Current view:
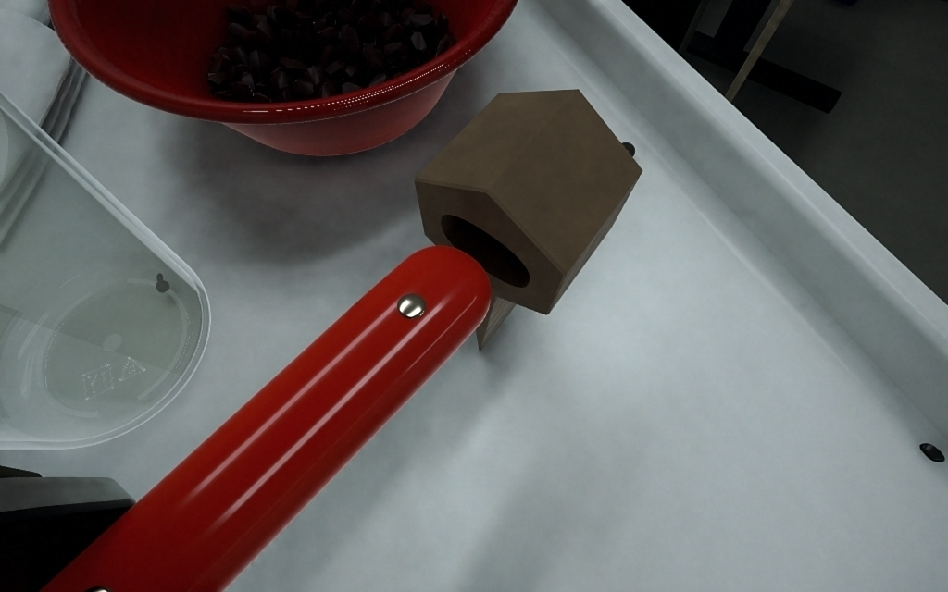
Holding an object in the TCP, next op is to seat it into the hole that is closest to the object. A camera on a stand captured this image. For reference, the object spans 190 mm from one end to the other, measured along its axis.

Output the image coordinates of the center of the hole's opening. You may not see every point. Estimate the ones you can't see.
[483, 252]
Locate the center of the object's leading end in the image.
[472, 263]
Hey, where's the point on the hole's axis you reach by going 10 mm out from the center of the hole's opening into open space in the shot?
[452, 289]
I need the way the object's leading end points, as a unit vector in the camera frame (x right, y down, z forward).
[0.62, -0.63, 0.46]
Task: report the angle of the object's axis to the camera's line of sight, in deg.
59.5 degrees
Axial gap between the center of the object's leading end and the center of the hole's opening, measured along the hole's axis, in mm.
4.0 mm
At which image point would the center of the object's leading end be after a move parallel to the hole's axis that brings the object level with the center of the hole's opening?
[484, 248]
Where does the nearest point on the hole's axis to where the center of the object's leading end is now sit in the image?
[471, 266]
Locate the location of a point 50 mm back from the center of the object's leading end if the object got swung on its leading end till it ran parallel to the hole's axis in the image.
[271, 501]
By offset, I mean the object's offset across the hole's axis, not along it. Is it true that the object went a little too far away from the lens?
No
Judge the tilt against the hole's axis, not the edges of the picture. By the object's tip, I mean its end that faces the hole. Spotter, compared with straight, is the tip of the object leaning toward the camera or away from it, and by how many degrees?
Away from the camera, 8.8°
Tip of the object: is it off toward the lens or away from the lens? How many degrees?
Away from the lens, 8.8°
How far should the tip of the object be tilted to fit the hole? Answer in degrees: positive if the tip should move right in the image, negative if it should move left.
-5.1°
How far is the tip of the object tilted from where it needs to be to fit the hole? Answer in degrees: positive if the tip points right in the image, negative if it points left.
+5.1°
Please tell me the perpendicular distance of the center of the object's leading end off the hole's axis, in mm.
1.7 mm
